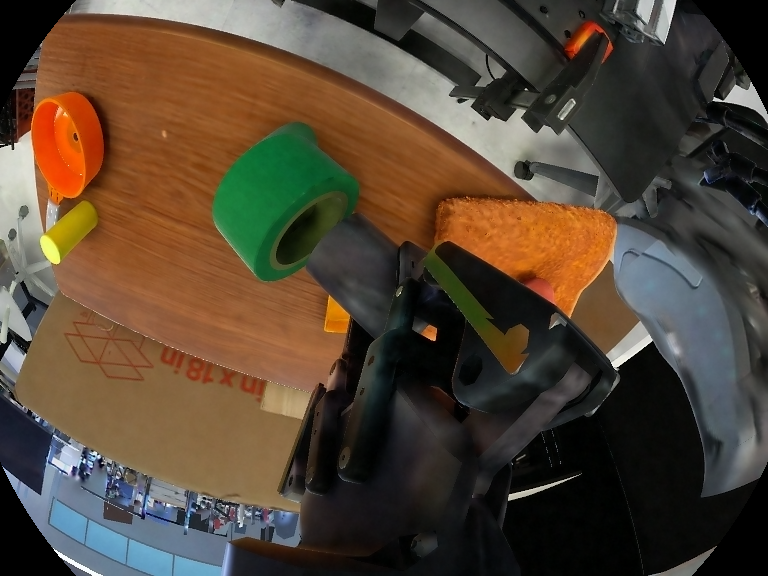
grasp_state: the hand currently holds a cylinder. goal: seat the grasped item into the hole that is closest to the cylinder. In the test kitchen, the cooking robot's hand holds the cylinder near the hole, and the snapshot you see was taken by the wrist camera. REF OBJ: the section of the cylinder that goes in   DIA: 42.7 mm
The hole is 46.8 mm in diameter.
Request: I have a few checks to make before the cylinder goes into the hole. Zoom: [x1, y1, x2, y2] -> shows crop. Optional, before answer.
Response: [190, 180, 460, 450]
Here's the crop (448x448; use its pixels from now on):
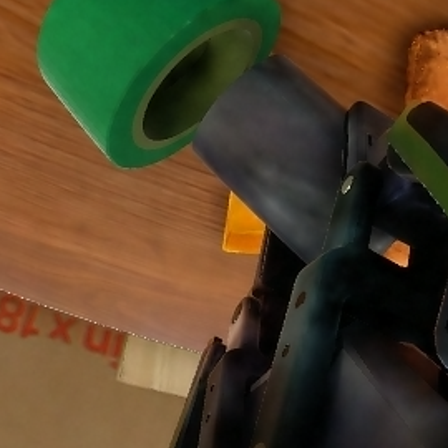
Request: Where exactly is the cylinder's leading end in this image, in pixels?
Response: [241, 106]
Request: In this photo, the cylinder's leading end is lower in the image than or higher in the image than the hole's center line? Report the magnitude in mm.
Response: 4.9 mm higher
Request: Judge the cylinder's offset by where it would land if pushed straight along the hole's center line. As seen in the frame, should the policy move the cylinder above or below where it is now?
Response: Below
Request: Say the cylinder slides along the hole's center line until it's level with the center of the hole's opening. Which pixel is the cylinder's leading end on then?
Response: [212, 78]
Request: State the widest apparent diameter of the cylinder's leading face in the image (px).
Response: 134
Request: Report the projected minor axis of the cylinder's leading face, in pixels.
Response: 41
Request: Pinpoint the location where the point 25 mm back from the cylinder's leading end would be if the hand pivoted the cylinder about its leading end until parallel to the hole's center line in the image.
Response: [297, 160]
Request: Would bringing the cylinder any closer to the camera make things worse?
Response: No
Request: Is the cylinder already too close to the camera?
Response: No
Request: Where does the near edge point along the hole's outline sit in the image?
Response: [176, 64]
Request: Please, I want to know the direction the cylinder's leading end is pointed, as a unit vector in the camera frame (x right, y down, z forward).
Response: [-0.73, -0.68, 0.08]
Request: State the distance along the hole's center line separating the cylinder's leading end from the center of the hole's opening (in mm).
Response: 13.9
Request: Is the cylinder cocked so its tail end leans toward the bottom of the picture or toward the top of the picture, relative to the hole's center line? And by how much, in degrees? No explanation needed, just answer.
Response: 1° up
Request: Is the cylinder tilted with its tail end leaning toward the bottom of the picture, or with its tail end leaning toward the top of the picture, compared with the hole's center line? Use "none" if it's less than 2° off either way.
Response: none
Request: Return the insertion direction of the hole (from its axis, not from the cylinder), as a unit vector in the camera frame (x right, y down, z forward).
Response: [-0.71, -0.69, 0.09]
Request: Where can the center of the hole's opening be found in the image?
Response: [200, 86]
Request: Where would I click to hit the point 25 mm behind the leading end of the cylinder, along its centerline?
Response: [298, 159]
